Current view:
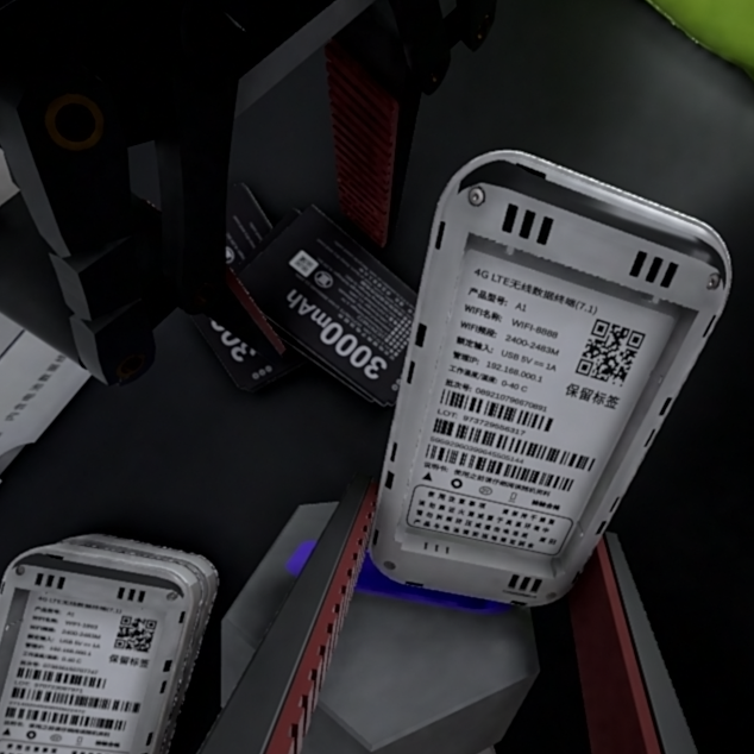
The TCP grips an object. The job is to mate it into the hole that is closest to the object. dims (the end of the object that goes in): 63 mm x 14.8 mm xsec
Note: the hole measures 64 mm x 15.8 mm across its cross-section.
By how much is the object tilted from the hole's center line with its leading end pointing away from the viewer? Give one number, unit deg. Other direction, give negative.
0
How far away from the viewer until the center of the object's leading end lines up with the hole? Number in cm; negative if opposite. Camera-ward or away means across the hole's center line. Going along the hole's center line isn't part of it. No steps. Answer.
0.4
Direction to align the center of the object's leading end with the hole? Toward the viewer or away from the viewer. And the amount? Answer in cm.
0.4 cm away
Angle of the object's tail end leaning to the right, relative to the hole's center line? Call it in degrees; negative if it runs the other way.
0
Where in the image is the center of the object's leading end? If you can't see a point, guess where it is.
(465, 585)
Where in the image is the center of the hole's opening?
(406, 577)
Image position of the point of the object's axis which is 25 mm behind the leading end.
(488, 524)
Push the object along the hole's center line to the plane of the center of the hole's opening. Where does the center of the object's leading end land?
(458, 603)
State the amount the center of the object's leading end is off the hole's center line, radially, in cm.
1.9
